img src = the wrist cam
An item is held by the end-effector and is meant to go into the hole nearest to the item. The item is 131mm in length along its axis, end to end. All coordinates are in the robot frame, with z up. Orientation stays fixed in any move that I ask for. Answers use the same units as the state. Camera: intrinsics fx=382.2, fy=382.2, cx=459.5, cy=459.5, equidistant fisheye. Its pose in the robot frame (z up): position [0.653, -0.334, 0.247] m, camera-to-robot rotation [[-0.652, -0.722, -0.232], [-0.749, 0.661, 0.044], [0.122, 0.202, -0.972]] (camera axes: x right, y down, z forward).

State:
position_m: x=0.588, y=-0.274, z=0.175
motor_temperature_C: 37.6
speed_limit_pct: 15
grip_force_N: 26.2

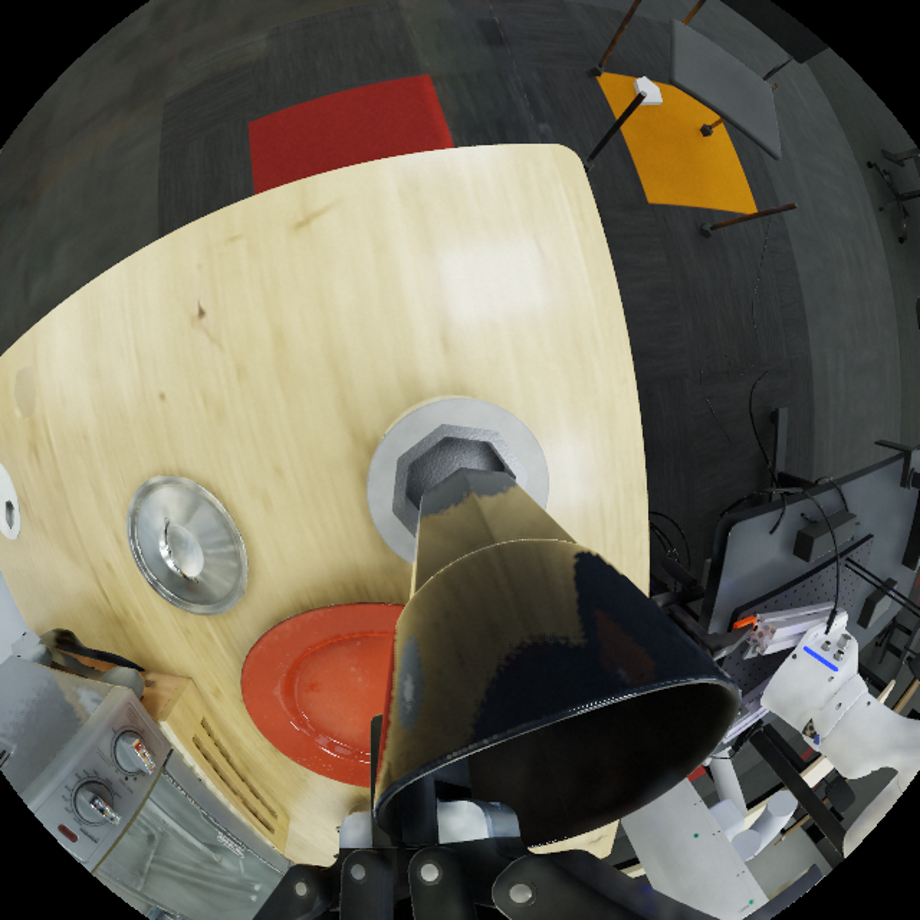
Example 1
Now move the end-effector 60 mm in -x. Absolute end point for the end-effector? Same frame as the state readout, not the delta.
x=0.528, y=-0.274, z=0.175
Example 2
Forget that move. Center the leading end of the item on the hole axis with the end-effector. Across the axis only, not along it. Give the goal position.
x=0.591, y=-0.275, z=0.175
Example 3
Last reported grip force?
26.2 N
